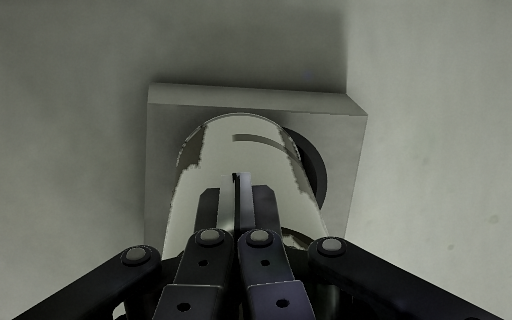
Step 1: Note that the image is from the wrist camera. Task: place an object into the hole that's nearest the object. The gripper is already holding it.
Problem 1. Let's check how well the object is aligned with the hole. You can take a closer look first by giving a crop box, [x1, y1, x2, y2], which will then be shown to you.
[70, 10, 370, 310]
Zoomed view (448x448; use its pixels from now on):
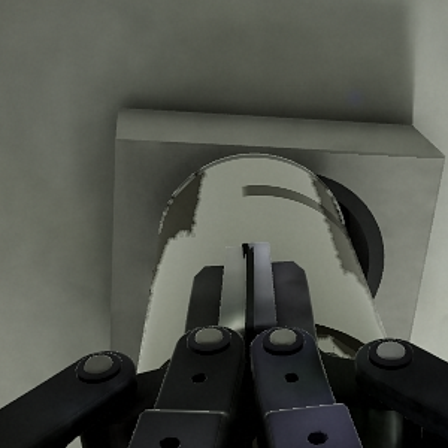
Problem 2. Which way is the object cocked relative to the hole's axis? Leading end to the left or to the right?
Right
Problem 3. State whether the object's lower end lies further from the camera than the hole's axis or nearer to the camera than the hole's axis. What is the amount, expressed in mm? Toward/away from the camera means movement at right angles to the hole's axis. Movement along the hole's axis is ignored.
Nearer, 26 mm
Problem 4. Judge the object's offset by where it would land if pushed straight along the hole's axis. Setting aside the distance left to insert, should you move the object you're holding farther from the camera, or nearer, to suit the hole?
Farther
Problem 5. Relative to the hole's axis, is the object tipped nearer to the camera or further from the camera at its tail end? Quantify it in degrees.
Nearer, 1.8°
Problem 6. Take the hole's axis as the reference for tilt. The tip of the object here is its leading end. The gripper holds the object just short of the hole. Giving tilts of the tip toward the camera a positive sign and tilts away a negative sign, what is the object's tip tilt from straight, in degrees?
-1.8°
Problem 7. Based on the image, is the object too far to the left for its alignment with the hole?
Yes
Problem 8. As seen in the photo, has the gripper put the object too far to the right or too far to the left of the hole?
It has put it too far to the left.
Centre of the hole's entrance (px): (283, 269)
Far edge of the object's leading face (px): (279, 320)
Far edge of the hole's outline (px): (306, 339)
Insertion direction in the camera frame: [-0.16, -0.40, 0.90]
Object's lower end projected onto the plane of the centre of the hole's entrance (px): (246, 223)
